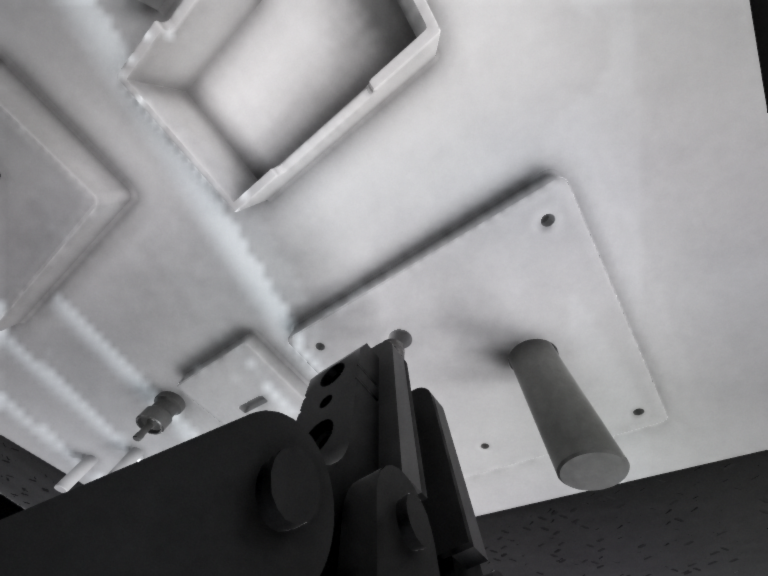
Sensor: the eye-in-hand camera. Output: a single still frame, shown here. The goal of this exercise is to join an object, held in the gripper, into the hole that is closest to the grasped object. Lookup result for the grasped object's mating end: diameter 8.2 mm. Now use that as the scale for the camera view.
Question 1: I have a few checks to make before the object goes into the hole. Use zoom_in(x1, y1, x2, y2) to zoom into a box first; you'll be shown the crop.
zoom_in(340, 290, 450, 400)
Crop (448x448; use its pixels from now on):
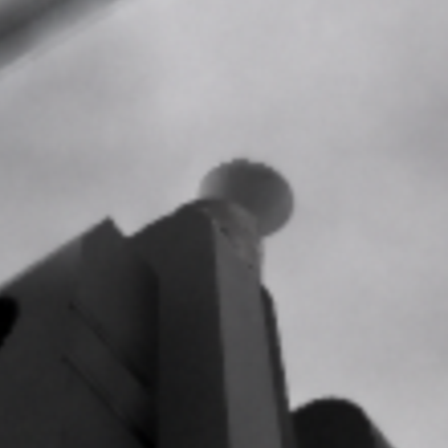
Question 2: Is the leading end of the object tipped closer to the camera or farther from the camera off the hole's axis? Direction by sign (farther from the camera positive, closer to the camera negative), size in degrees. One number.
2
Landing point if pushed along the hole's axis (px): [224, 141]
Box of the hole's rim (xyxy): [196, 162, 291, 239]
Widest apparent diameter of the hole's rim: 96 px
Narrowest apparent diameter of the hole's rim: 77 px
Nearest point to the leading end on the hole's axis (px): [235, 303]
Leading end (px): [212, 239]
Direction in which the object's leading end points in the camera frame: [0.08, -0.42, 0.90]
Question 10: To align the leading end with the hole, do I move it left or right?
Right
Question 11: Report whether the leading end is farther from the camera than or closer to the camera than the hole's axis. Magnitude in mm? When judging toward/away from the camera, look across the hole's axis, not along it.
Closer, 6.4 mm
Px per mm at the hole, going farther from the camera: 8.7
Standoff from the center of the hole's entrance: 13.8 mm
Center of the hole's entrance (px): [244, 201]
